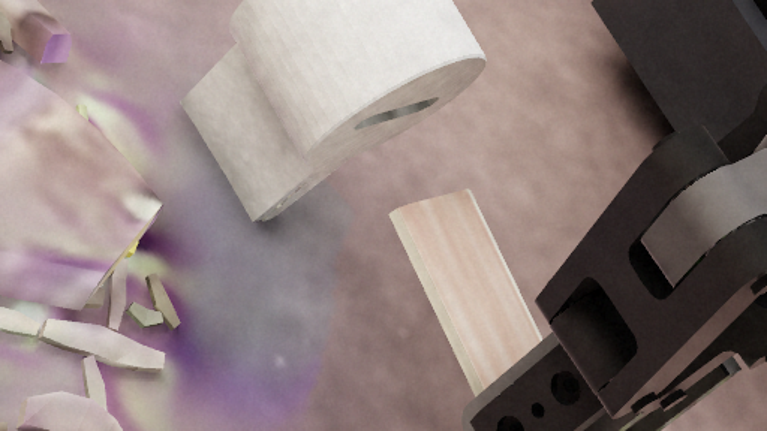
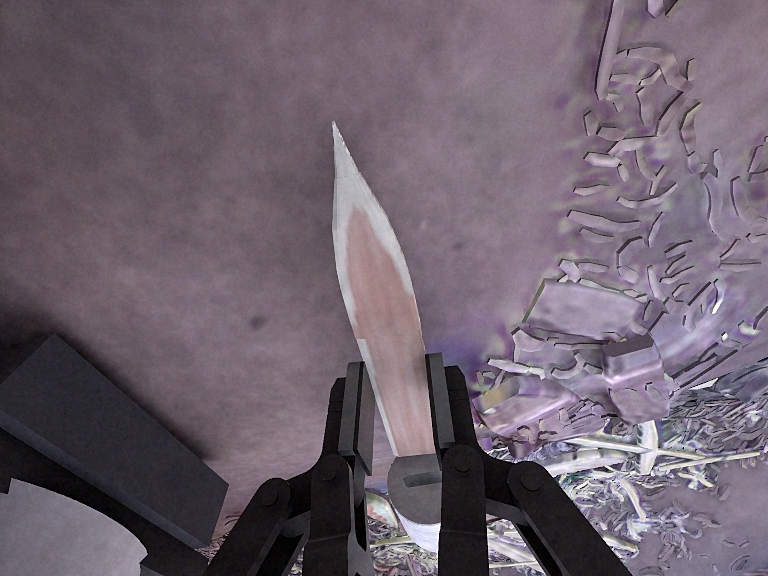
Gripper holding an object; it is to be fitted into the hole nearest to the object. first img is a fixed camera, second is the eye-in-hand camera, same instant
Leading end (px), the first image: (430, 201)
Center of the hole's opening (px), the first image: (397, 113)
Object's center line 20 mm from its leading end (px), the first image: (472, 289)
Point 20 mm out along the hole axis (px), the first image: (445, 196)
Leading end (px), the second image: (418, 450)
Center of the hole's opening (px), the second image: (427, 478)
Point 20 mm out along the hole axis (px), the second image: (420, 457)
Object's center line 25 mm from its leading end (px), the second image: (410, 416)
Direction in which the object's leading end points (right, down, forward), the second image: [0.20, 0.83, 0.52]
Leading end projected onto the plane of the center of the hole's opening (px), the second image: (426, 469)
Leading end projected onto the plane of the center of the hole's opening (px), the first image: (384, 123)
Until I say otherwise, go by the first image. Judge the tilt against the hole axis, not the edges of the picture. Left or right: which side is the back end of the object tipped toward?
Left
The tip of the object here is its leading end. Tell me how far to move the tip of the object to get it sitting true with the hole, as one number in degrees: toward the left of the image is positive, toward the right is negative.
5°
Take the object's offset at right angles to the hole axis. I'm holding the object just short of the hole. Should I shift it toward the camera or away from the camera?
I should shift it toward the camera.
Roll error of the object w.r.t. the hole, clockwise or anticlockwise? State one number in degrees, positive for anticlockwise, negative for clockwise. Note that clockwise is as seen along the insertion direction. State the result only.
-2
